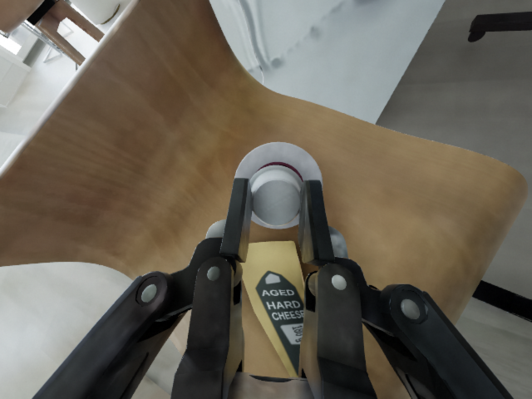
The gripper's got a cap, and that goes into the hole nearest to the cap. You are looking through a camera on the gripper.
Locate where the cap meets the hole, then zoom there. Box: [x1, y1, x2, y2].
[210, 110, 330, 230]
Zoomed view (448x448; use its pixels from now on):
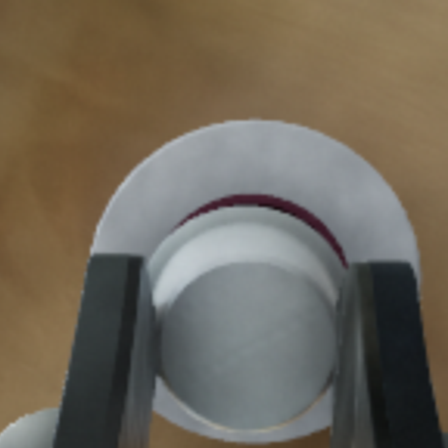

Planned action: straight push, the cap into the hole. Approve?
Not yet. Tilt the cap's rear end 4° left and 3° down in the image, pivoting on its leading end. Move the cap 1.7 mm down in the image. Then guide it straight in.
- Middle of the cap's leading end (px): (244, 315)
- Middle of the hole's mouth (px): (249, 295)
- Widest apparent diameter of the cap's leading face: 216 px
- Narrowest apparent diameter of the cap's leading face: 209 px
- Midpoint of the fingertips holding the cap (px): (248, 285)
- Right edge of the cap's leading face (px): (353, 317)
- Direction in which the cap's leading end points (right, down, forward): [0.03, -0.24, 0.97]
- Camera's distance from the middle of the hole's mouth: 12.8 cm

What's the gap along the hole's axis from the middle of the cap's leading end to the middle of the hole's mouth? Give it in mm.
Can't tell exactly from nearly end-on: roughly 21 to 35 mm. A side view would settle it.
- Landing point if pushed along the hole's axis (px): (248, 287)
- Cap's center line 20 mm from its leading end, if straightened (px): (239, 351)
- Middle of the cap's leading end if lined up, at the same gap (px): (246, 325)
